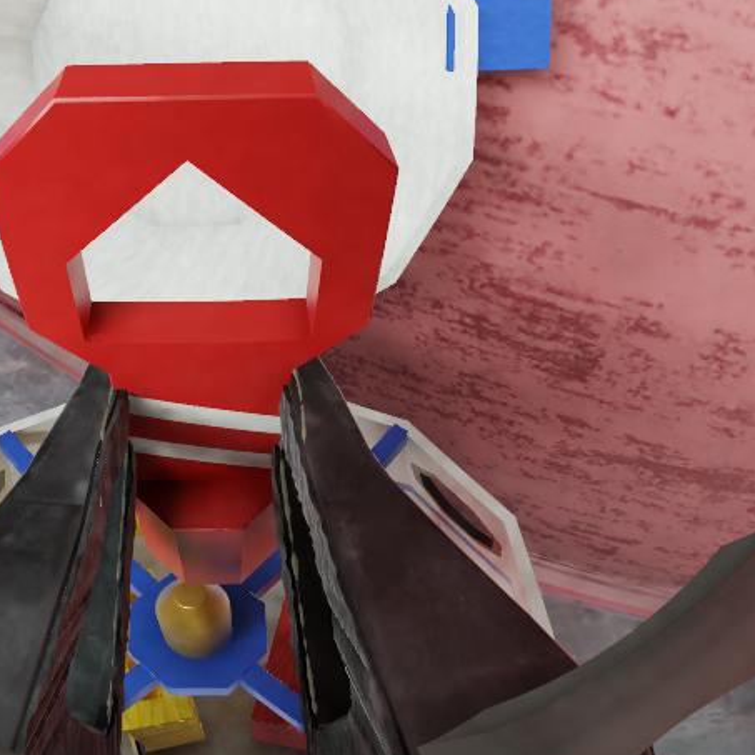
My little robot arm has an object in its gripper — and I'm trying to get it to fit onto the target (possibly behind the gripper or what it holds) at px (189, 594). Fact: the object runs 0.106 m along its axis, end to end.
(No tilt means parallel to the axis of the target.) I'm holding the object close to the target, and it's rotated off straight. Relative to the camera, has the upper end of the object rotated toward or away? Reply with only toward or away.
toward
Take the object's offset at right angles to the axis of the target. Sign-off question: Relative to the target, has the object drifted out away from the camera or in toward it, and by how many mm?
Out away from the camera, 8.6 mm
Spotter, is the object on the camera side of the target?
No
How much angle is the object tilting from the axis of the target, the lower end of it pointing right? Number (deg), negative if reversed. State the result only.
-0.3
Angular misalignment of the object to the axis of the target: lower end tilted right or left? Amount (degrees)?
0.3 degrees left
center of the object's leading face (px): (212,528)
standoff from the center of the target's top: 16.1 mm
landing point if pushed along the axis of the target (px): (215,558)
